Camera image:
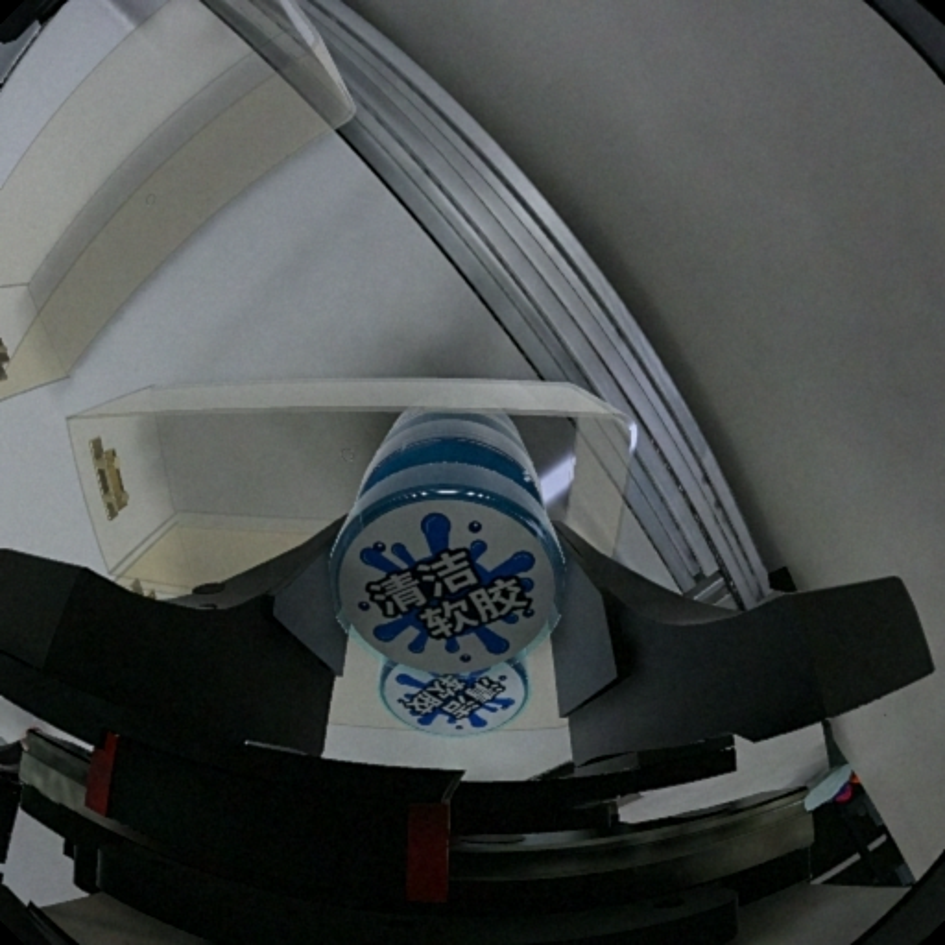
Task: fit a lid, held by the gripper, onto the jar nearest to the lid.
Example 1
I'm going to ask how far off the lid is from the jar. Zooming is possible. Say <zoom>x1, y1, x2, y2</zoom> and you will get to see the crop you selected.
<zoom>270, 300, 650, 680</zoom>
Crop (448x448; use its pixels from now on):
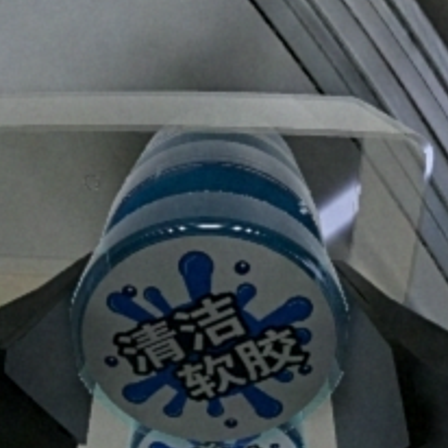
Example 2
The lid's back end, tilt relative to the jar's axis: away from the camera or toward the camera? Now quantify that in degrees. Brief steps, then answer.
If it were straight, the lid would be seen about 34° from end-on
It's seen about 33° from end-on
Its back end leans 34 - 33 = 1° toward the camera, so its leading end points away from the camera
So: 1 deg toward
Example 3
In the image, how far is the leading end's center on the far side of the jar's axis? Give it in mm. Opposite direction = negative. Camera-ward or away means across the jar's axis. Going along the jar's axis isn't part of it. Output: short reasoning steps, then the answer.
Leading end at (210, 315), jar at (212, 276)
Gap along the axis ≈ 14.5 mm
Pushed straight on, it lands at (212, 286)
Its miss has a component of 9.9 px away from the camera
Scale that way ≈ 3.18 px/mm
Offset = 9.9 / 3.18 = 3.1 mm
So: 3.1
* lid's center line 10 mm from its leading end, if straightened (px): (209, 338)
